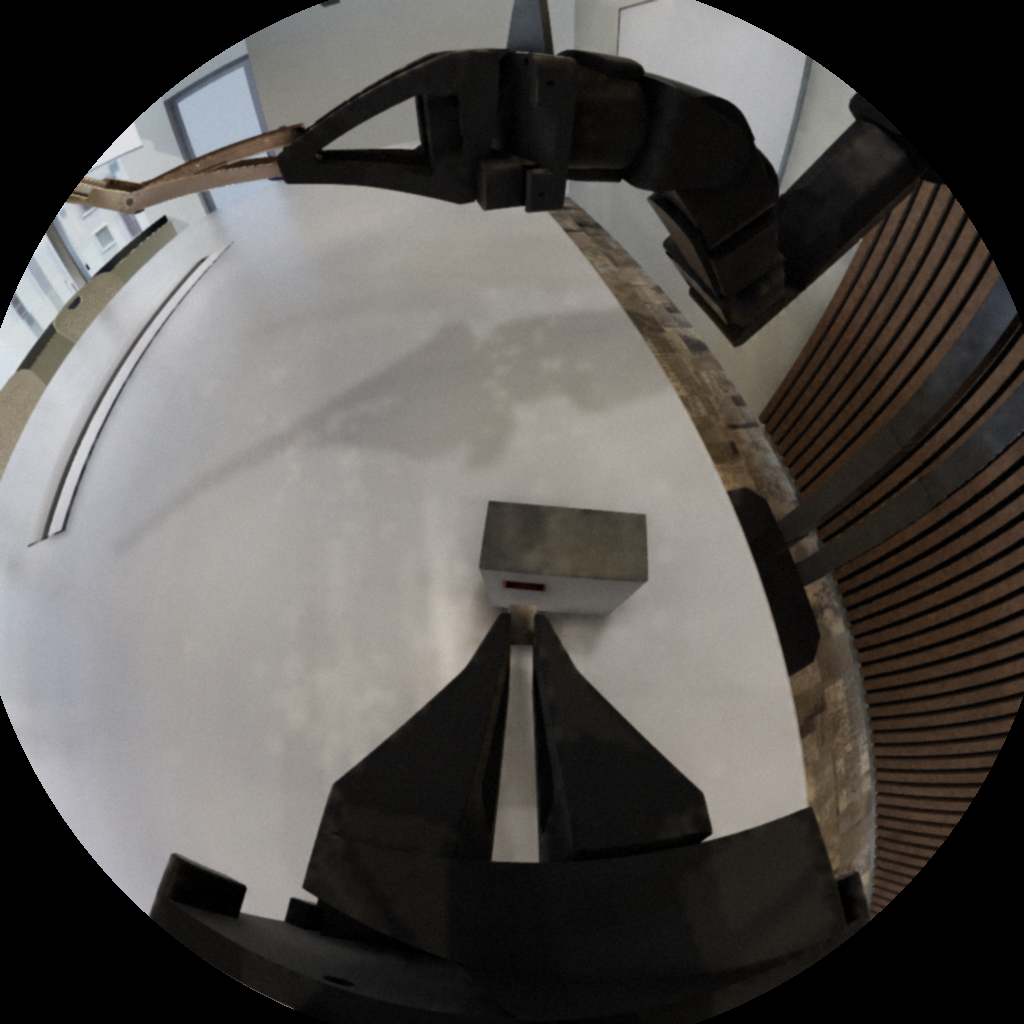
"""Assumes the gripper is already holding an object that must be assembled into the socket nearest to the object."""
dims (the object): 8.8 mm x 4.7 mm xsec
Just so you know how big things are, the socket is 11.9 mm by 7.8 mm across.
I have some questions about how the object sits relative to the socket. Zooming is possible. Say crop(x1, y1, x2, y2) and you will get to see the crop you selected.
crop(460, 560, 570, 670)
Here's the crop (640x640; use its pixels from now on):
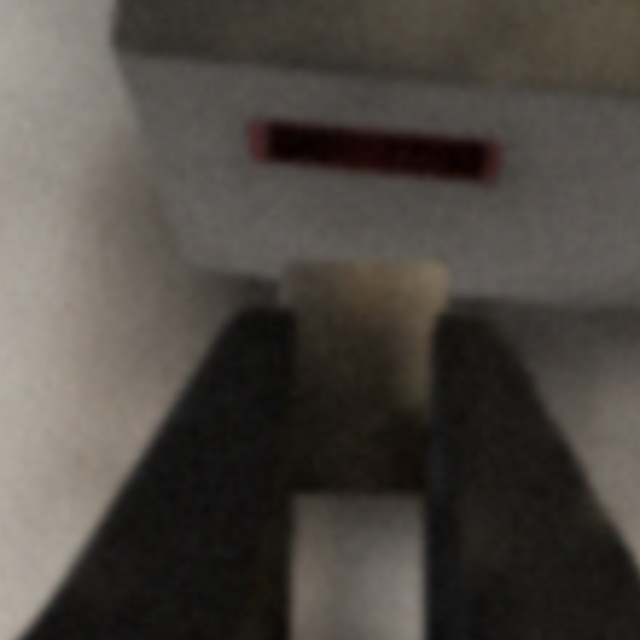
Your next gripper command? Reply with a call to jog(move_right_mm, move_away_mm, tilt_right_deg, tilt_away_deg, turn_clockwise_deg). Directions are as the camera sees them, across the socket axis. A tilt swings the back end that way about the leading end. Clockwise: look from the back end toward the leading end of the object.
jog(-0.1, -2.6, -5, -16, 0)
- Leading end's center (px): (365, 259)
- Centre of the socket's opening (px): (374, 152)
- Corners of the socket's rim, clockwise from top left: (259, 121), (490, 142), (482, 180), (265, 160)
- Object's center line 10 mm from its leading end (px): (361, 443)
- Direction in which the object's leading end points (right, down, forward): [0.02, -0.98, 0.18]
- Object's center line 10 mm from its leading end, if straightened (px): (346, 443)
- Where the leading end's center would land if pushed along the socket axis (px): (375, 165)
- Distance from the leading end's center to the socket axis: 2.6 mm
